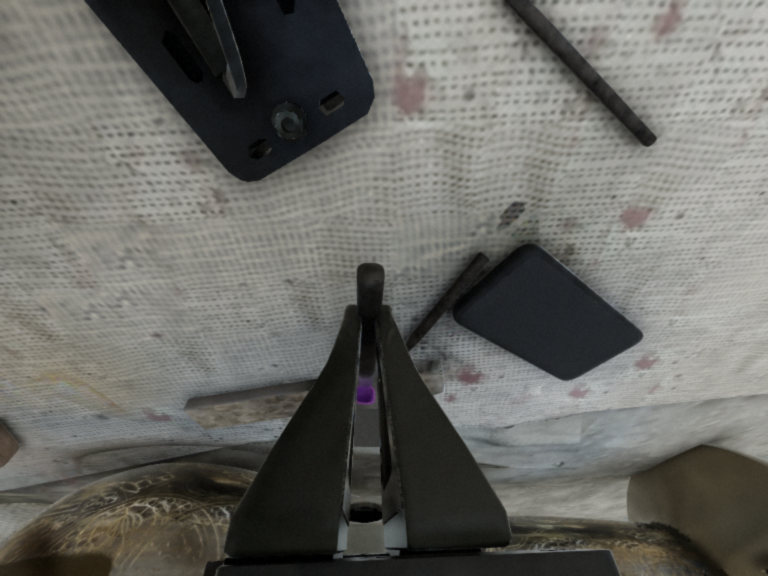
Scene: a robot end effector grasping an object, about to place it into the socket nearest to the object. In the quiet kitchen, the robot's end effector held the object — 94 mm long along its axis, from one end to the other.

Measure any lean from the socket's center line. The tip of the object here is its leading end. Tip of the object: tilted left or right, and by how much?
Right by 4°
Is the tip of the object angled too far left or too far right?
Too far right
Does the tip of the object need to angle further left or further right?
Further left
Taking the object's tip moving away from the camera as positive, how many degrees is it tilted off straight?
13°
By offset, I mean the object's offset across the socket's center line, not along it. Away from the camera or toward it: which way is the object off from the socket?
away
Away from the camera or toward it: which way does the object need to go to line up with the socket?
toward
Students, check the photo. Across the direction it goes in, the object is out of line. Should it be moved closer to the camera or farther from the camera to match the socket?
Closer
